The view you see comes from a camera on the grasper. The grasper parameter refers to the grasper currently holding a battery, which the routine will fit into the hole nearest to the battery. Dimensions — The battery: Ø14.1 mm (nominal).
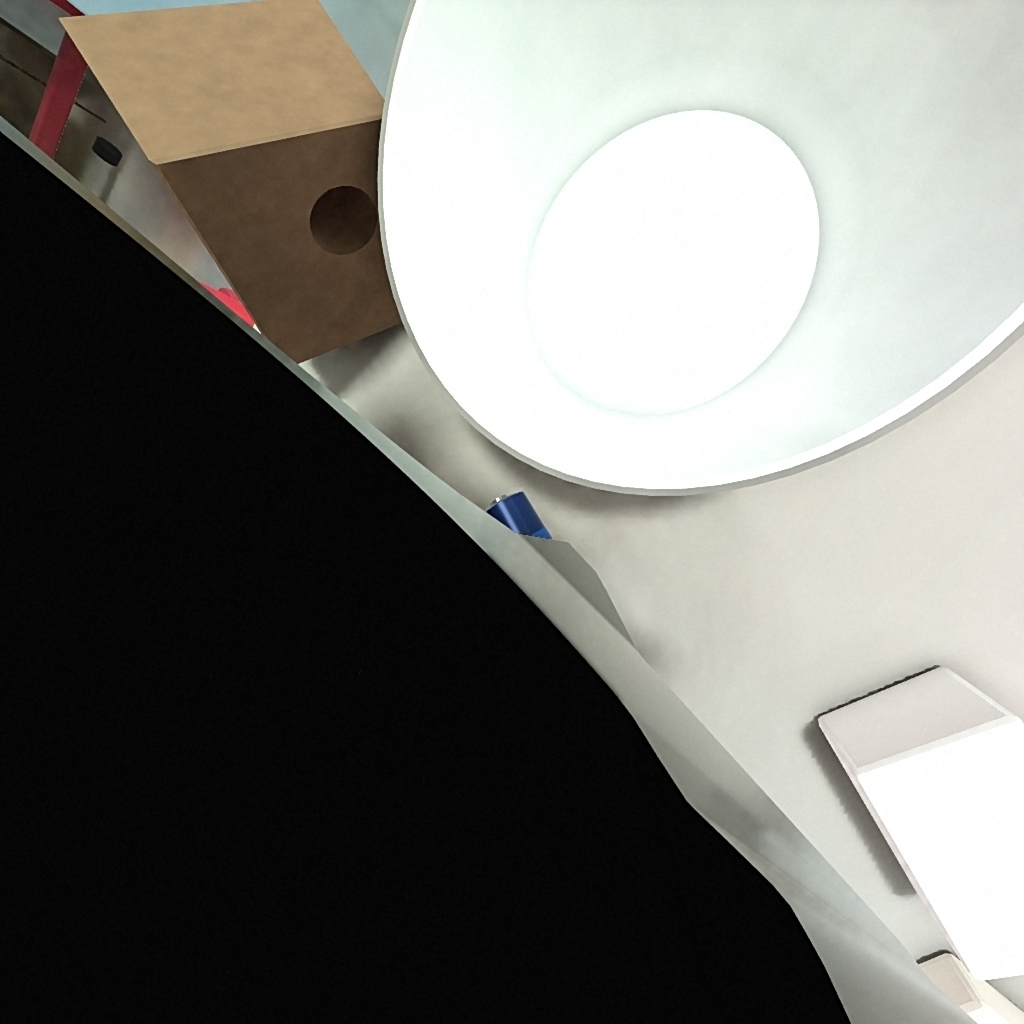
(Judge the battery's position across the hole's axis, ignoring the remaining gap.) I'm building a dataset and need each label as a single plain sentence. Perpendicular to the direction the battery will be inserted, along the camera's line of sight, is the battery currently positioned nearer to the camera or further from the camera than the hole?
It is positioned further from the camera.

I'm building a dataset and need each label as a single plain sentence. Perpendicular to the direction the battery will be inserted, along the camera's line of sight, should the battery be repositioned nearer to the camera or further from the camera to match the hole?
It should be repositioned nearer to the camera.

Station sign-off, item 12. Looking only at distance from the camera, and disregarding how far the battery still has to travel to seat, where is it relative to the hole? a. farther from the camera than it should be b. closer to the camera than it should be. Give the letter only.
a

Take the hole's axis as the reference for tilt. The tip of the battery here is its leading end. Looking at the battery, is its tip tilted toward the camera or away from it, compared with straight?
away

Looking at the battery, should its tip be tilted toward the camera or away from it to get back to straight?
toward

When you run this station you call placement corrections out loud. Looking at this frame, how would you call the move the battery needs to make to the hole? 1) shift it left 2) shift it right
2

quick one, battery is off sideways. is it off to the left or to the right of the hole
to the left
